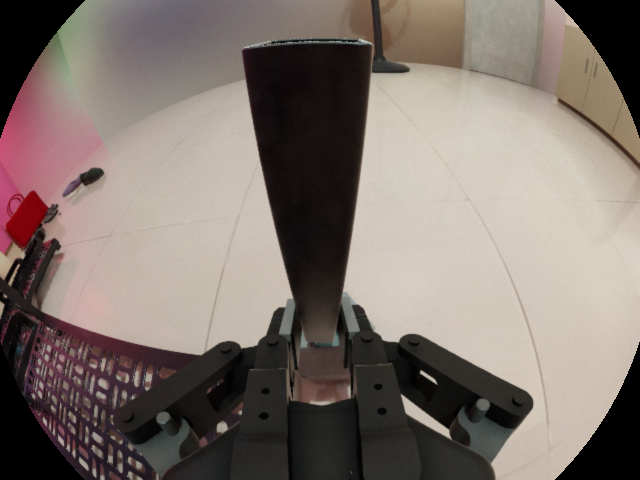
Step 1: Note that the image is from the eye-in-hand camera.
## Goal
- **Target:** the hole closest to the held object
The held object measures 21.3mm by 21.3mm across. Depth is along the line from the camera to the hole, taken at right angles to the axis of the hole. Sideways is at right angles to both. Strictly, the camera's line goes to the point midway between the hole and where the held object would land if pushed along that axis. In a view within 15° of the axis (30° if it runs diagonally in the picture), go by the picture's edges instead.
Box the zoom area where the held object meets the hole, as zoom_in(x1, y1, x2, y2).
zoom_in(250, 260, 360, 370)
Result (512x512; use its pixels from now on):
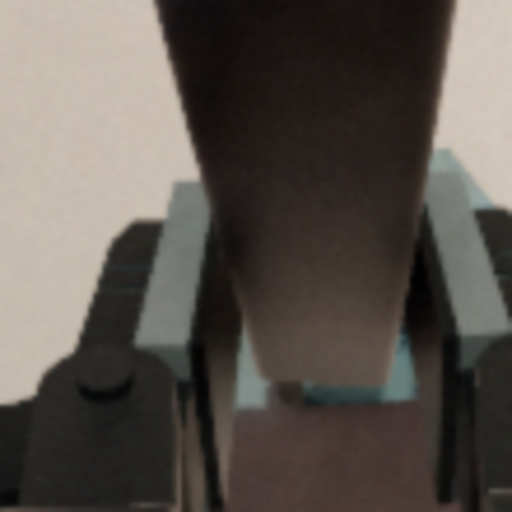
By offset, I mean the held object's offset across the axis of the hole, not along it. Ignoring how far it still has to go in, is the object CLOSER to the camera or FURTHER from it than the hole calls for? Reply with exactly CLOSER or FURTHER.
CLOSER
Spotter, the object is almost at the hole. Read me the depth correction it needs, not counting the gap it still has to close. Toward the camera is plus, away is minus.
-3.6 mm
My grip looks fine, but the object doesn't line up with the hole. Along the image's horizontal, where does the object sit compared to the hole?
To the left of it.
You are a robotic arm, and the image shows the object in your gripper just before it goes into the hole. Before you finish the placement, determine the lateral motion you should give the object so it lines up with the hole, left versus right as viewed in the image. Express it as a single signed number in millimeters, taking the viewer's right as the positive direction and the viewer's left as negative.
+2.4 mm
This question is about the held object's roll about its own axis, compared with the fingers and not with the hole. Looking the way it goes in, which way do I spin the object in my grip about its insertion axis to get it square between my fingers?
Counterclockwise
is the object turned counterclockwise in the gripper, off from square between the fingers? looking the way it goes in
no
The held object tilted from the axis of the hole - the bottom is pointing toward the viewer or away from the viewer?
Away
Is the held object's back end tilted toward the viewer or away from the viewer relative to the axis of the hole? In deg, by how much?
Toward, 4°
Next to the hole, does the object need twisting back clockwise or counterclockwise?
counterclockwise
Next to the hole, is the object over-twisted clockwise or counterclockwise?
clockwise
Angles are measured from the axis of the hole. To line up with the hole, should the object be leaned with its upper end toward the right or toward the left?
Its upper end should be leaned toward the left.
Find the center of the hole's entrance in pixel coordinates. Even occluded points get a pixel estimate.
[347, 336]
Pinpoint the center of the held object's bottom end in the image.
[326, 322]
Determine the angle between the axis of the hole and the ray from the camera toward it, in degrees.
18°
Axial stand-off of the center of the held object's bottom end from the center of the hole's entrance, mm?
Can't tell exactly at this size: probably 11 to 32 mm. A closer look would settle it.
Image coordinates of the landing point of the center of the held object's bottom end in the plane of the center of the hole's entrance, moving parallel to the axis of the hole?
[342, 358]
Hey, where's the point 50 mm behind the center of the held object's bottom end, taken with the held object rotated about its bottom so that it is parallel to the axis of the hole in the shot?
[274, 197]
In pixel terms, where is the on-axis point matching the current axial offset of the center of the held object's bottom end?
[332, 297]
